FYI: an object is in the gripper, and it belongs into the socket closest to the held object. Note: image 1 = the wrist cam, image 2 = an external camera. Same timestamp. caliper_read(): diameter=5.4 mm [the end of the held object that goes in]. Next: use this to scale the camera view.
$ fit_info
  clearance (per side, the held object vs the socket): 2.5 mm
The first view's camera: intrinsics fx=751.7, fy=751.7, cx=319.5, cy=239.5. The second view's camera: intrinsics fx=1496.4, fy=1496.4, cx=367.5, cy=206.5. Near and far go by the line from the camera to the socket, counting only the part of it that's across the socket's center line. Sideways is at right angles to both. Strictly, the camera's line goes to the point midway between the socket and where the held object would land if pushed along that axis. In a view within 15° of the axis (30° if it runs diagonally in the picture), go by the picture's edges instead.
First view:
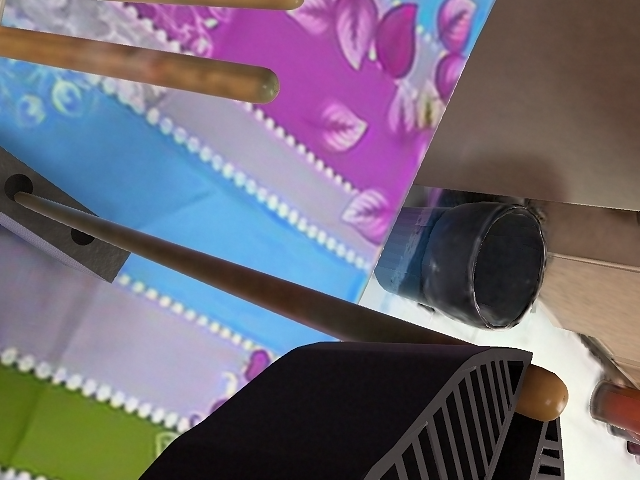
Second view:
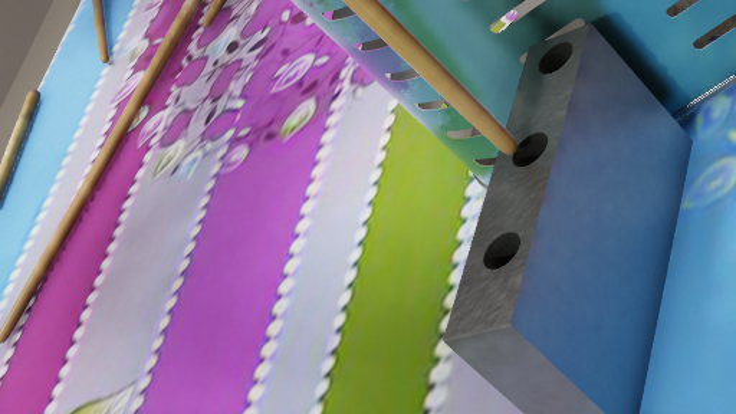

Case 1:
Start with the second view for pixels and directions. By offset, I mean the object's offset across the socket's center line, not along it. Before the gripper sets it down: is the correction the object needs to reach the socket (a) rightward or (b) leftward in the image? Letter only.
a

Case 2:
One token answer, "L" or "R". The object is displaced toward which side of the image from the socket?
L

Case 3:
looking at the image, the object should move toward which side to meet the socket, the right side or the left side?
the right side

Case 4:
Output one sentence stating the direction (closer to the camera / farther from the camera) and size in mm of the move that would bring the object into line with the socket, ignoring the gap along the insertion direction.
Move it 1.3 mm closer to the camera.

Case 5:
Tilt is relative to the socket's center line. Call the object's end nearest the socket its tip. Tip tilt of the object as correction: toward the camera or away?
As correction, the tip should be tilted 3° away from the camera.

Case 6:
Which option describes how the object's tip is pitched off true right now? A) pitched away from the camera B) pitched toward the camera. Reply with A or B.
B
